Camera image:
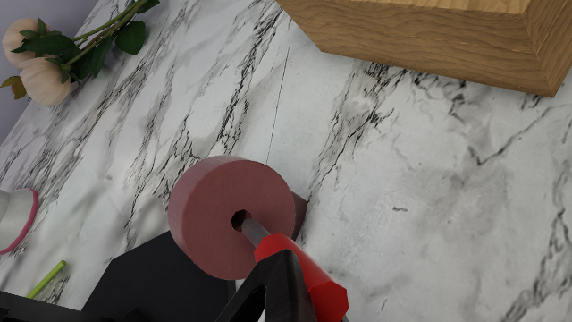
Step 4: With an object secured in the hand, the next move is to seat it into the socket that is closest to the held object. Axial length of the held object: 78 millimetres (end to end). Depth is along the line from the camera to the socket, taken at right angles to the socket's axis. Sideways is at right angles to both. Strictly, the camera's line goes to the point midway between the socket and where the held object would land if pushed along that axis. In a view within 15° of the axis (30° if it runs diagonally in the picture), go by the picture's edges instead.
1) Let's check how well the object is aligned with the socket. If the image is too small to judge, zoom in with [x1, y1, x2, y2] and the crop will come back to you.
[220, 170, 320, 270]
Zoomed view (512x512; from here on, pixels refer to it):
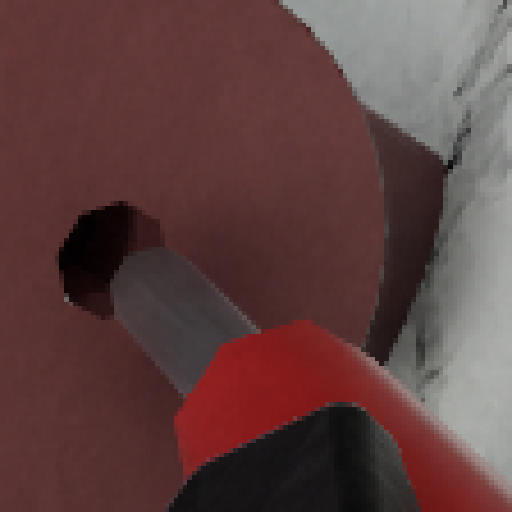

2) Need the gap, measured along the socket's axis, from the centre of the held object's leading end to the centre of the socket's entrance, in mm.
6.0 mm

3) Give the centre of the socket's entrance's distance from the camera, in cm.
21.4 cm

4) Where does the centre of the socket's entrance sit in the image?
(113, 260)

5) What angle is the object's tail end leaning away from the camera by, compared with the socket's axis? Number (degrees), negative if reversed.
-2

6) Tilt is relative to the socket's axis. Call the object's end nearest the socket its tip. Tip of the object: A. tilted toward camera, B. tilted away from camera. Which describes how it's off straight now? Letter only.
B

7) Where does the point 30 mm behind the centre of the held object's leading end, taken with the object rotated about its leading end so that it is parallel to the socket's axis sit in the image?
(291, 358)

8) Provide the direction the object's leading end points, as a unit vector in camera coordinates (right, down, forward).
[-0.36, -0.19, 0.92]

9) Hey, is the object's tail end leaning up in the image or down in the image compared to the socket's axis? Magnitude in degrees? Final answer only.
Down, 7 deg

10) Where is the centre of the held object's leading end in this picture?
(136, 270)

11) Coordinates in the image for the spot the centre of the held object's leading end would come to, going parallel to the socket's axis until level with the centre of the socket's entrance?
(110, 255)

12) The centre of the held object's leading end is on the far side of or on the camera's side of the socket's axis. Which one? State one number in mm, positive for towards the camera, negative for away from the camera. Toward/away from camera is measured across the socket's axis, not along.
0.5
